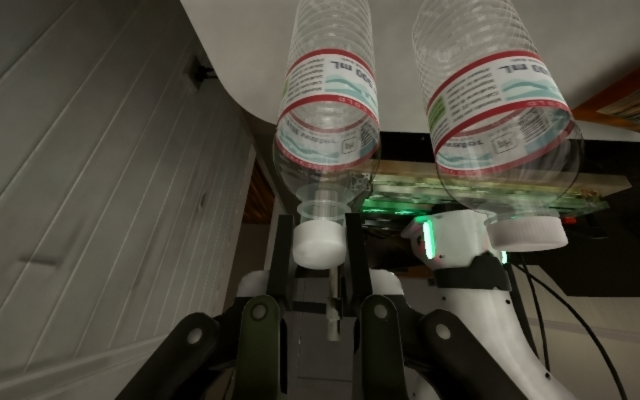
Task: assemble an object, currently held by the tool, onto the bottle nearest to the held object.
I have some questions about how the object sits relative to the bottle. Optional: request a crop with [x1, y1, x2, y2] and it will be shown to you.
[270, 170, 390, 290]
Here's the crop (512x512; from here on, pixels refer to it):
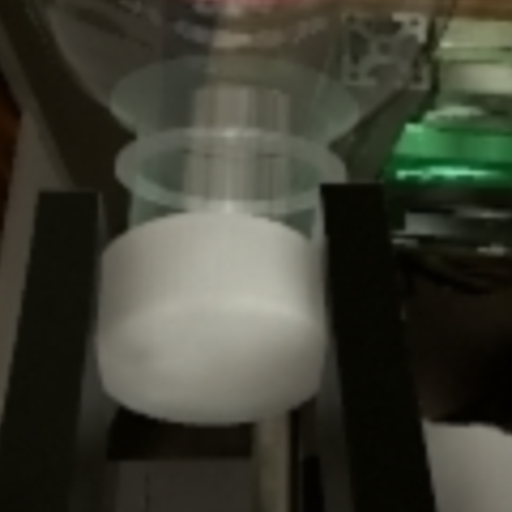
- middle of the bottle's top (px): [230, 182]
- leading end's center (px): [211, 285]
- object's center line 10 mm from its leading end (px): [211, 362]
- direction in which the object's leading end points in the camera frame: [0.00, -0.72, 0.70]
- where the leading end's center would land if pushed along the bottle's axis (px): [217, 181]

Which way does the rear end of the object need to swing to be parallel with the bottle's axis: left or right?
left

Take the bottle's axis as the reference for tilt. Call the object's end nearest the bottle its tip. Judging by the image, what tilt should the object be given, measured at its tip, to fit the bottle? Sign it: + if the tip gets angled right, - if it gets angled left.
3°

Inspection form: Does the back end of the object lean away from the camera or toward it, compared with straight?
The back end leans 21° toward the camera.

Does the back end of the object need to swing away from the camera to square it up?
Yes
